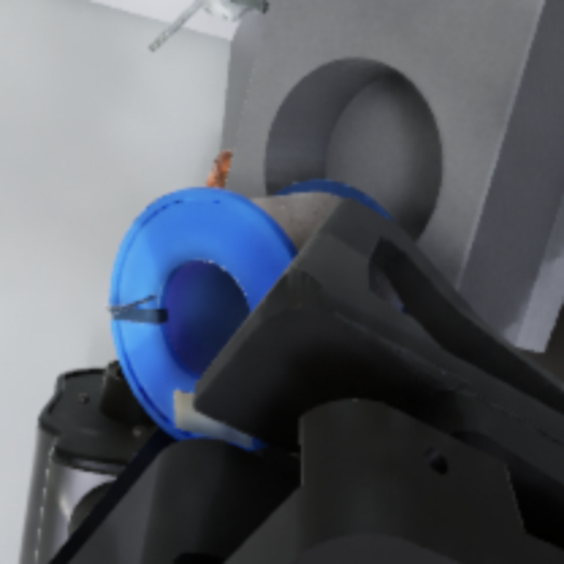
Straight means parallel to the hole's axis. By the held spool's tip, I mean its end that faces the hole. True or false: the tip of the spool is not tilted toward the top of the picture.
False
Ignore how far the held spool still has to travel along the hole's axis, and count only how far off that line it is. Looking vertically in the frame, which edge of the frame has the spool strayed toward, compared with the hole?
The bottom edge
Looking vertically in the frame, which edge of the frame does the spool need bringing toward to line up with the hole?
The top edge
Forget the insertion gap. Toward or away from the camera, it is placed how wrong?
Too far away from the camera
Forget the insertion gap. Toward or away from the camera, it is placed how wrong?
Too far away from the camera
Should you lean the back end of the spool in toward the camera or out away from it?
away
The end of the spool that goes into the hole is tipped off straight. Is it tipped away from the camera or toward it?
away
